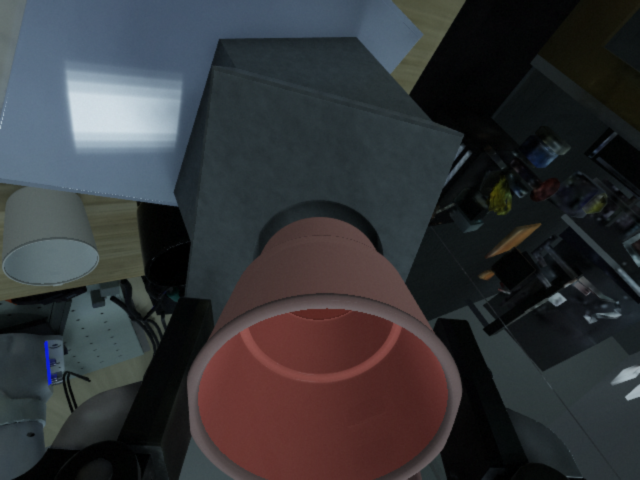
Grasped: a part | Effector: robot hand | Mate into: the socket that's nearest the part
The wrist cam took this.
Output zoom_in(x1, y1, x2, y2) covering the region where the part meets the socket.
zoom_in(110, 100, 490, 480)
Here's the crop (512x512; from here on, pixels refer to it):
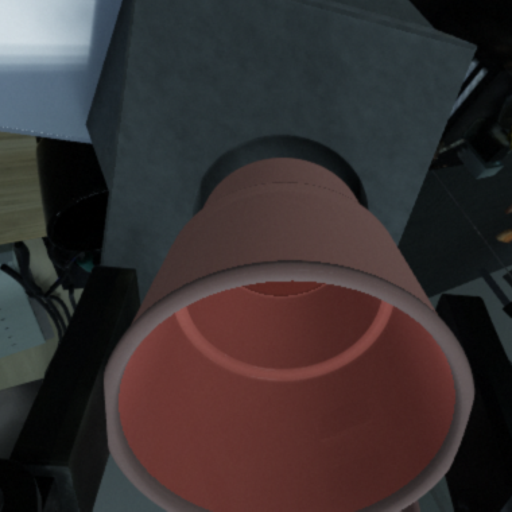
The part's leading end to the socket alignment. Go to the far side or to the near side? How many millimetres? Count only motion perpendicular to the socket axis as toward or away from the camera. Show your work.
Leading end at (281, 231), socket at (280, 218)
Gap along the axis ≈ 2.8 mm
Pushed straight in, it lands at (281, 227)
Its miss has a component of 8.1 px to the far side
Scale that way ≈ 3.02 px/mm
Offset = 8.1 / 3.02 = 2.7 mm
=> Near side, 2.7 mm
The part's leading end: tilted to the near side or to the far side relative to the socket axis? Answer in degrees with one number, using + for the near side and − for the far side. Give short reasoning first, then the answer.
Leading end at (281, 231)
50 mm back along its center line: (285, 356)
If it were straight, that would be at (283, 355)
The difference has a component of 0.2 px to the far side
At about 3.95 px/mm, that's 0.2 / 3.95 = 0.1 mm
Its rear end leans asin(0.1 / 50) = 0° that way
=> 0
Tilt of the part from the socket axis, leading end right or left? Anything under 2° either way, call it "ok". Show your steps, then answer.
Leading end at (281, 231)
50 mm back along its center line: (285, 356)
If it were straight, that would be at (283, 355)
The difference has a component of 2.5 px right
At about 5.1 px/mm, that's 2.5 / 5.1 = 0.5 mm
Its rear end leans asin(0.5 / 50) = 1° that way, so its leading end points left
=> ok
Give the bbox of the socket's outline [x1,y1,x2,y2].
[193, 135, 368, 291]
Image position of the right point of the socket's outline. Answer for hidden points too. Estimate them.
(368, 218)
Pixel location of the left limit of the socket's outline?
(192, 219)
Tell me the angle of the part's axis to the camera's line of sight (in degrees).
29°
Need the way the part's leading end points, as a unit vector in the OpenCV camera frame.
[-0.02, -0.41, 0.91]
